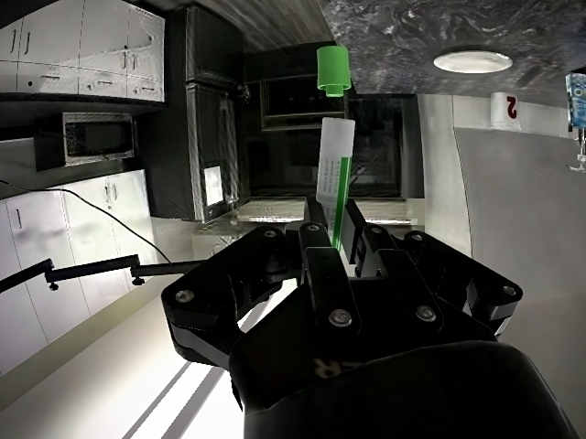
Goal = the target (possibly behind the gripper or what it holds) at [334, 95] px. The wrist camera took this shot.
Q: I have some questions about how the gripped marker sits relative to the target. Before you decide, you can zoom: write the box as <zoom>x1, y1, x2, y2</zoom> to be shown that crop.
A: <zoom>290, 50, 420, 180</zoom>
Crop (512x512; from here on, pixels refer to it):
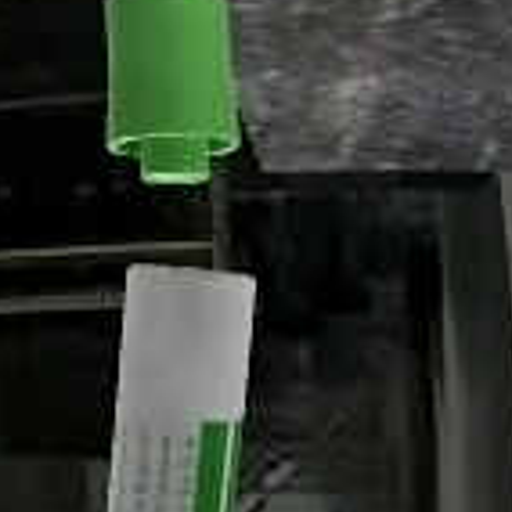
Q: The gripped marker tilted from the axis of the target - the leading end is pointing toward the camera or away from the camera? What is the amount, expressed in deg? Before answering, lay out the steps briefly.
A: If it were straight, the gripped marker would be seen about 85° from end-on
It's seen about 91° from end-on
Its tail end leans 91 - 85 = 6° away from the camera, so its leading end points toward the camera
Answer: toward, 6°
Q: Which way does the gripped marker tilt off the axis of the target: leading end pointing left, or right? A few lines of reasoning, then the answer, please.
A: Leading end at (191, 269)
20 mm back along its center line: (179, 417)
If it were straight, that would be at (196, 419)
The difference has a component of 17.3 px left
At about 7.48 px/mm, that's 17.3 / 7.48 = 2.3 mm
Its tail end leans asin(2.3 / 20) = 7° that way, so its leading end points right
Answer: right
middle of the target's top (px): (175, 179)
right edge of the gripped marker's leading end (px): (255, 276)
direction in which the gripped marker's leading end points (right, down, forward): [0.06, -0.93, -0.36]
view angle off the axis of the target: 81°
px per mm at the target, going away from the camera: 1.1
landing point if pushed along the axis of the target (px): (187, 167)
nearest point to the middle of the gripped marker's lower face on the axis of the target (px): (179, 275)
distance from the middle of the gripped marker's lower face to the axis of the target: 9.6 mm
